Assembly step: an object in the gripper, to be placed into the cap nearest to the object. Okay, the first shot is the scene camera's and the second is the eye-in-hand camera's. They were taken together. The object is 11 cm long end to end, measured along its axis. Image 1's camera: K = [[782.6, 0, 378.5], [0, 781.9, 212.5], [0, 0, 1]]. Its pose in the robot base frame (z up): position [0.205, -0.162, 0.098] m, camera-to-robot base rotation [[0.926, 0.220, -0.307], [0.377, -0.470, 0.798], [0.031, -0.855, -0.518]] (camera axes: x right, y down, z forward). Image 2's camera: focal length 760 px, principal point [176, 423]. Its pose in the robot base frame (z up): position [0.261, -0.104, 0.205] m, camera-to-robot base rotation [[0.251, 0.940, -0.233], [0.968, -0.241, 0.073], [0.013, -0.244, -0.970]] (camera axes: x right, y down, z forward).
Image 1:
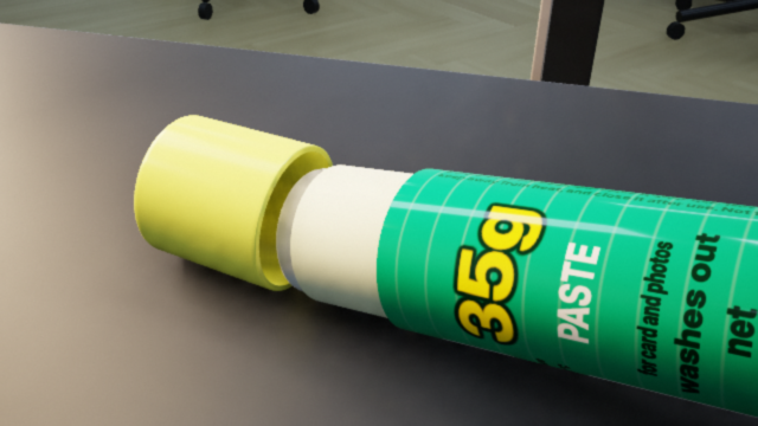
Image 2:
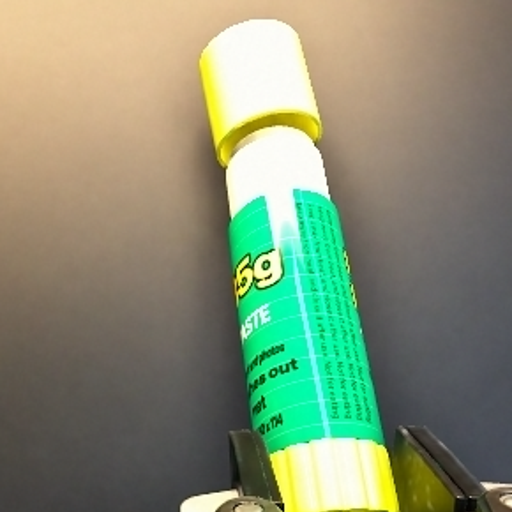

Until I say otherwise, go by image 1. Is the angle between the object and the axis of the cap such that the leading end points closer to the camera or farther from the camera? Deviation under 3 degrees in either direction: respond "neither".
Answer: farther

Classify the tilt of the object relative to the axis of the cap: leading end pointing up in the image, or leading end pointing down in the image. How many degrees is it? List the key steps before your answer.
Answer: Leading end at [315, 230]
50 mm back along its center line: [554, 273]
If it were straight, that would be at [560, 306]
The difference has a component of 28.6 px up in the image
At about 5.88 px/mm, that's 28.6 / 5.88 = 4.9 mm
Its rear end leans asin(4.9 / 50) = 6° that way, so its leading end points down in the image
So: down, 6 degrees

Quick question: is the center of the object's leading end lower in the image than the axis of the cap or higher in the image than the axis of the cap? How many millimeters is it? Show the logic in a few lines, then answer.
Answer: Leading end at [315, 230], cap at [298, 219]
Gap along the axis ≈ 3.7 mm
Pushed straight in, it lands at [299, 225]
Its miss has a component of 5.5 px down in the image
Scale that way ≈ 4.99 px/mm
Offset = 5.5 / 4.99 = 1.1 mm
So: lower, 1.1 mm

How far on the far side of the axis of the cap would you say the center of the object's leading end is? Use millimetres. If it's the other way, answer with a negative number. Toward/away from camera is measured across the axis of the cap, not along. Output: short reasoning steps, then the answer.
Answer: Image 1: leading end at [315, 230], cap at [298, 219]
Image 2: leading end at [271, 158], cap at [269, 144]
Let g be the gap along the axis, d the offset away from image 1's camera, and s the offset downward in image 1
s ≈ 1.1 mm
In image 1 it looks 3.7 mm out along the axis: 0.89 g + 0.46 d = 3.7
In image 2 it looks -0.2 mm across the axis (right is positive): 0.62 d - 0.78 s = -0.2
Solving: g = 3.6 mm, d = 1.1 mm
So: 1.1
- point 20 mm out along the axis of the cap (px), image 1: [388, 246]
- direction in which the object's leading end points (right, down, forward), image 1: [-0.83, -0.13, 0.54]
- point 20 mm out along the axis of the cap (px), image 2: [283, 207]
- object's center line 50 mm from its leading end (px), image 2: [295, 306]
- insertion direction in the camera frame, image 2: [-0.17, -0.96, 0.24]
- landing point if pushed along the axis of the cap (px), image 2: [269, 147]

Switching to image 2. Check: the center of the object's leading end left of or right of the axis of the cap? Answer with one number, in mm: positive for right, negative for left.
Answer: -0.2
